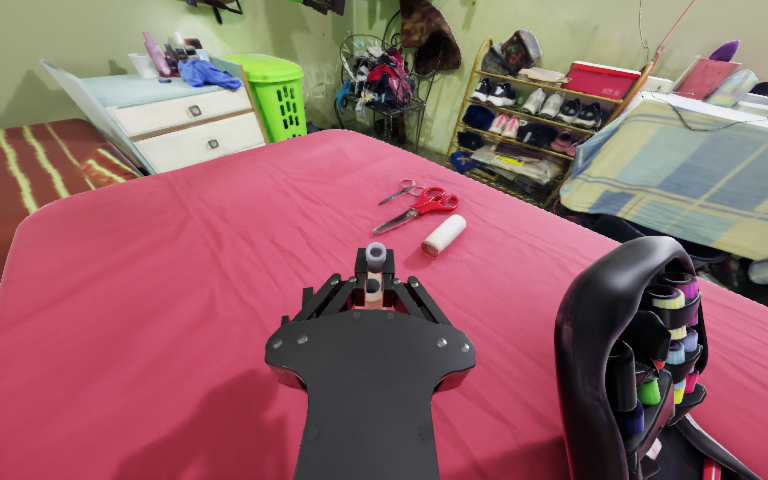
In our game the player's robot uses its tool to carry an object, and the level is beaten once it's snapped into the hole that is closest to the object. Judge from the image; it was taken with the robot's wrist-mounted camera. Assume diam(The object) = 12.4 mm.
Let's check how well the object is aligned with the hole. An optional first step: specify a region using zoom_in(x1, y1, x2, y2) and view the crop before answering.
zoom_in(310, 210, 420, 320)
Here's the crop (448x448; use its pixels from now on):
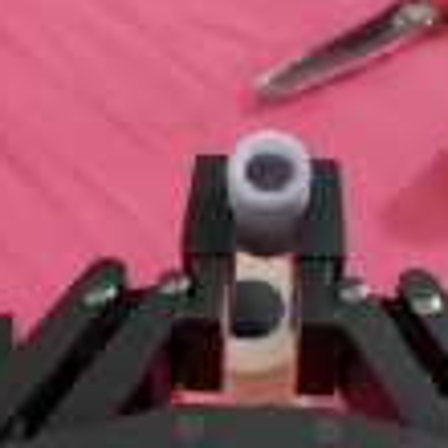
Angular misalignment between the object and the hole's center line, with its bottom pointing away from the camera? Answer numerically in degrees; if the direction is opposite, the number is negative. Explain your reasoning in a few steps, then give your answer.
If it were straight, the object would be seen about 39° from end-on
It's seen about 20° from end-on
Its back end leans 39 - 20 = 19° toward the camera, so its bottom points away from the camera
Final answer: 19
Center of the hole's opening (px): (249, 308)
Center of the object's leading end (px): (266, 225)
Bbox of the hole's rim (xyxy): [214, 278, 284, 339]
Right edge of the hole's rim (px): (285, 308)
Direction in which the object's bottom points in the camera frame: [-0.05, 0.44, 0.90]
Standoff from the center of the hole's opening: 24.4 mm
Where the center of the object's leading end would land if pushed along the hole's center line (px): (263, 307)
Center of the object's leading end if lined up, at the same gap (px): (251, 225)
